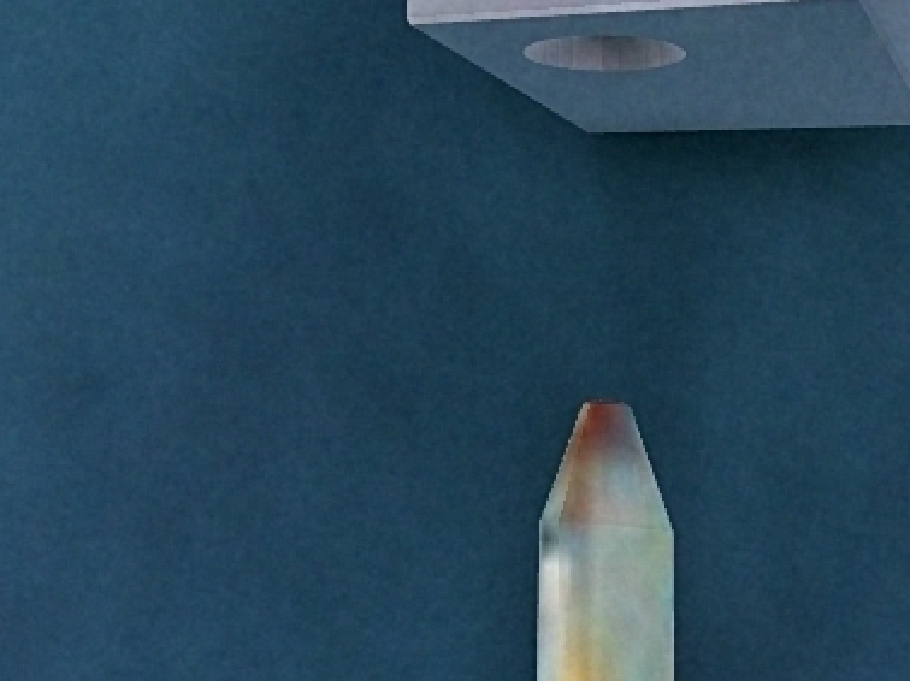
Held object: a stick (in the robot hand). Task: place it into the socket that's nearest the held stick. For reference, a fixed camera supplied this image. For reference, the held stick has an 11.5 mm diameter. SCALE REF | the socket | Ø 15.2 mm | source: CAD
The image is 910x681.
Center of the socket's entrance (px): (603, 53)
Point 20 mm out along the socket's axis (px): (602, 265)
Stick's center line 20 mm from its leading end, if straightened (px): (605, 637)
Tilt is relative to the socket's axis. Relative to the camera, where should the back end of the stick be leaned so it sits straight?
Away from the camera
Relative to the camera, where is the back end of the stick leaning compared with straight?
Toward the camera
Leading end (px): (606, 402)
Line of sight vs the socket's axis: 77°
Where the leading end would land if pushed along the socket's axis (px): (607, 57)
